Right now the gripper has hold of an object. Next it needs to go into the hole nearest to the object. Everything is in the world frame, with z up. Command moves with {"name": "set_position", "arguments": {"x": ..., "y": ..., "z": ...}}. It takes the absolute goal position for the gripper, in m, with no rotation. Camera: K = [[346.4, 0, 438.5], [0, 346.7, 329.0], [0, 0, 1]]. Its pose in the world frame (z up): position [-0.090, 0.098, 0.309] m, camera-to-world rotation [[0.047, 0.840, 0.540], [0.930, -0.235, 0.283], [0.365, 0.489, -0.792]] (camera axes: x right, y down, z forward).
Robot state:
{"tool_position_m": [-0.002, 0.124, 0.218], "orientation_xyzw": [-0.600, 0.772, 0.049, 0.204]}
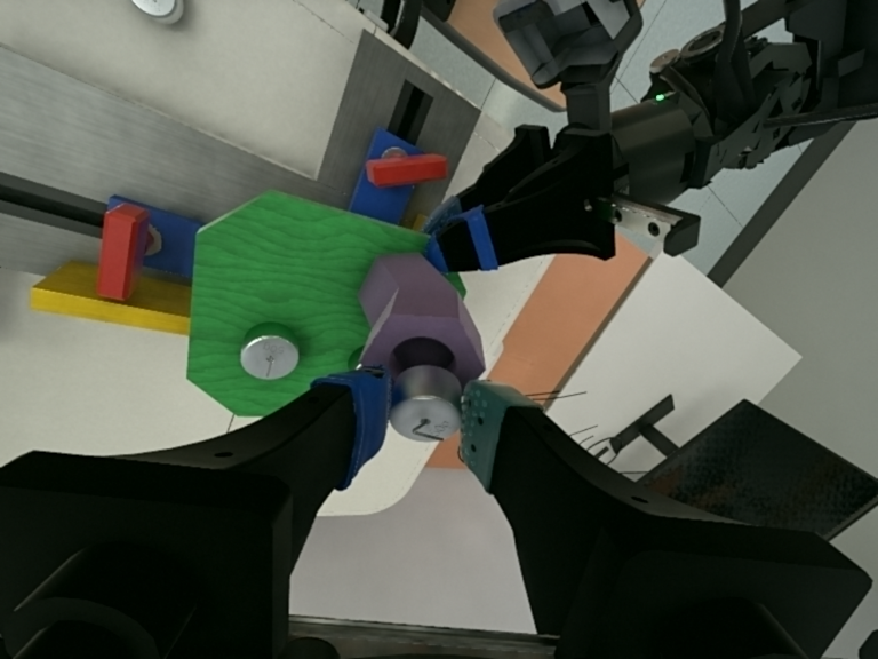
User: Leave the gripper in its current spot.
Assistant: {"name": "set_position", "arguments": {"x": -0.002, "y": 0.124, "z": 0.218}}
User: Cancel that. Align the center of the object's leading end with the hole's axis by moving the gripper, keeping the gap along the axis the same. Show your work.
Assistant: Now at [-0.002, 0.124, 0.218]
Move by [-0.007, -0.001, -0.001]
x: -0.002 - 0.007 = -0.009
y: 0.124 - 0.001 = 0.123
z: 0.218 - 0.001 = 0.217
=> {"name": "set_position", "arguments": {"x": -0.009, "y": 0.123, "z": 0.217}}
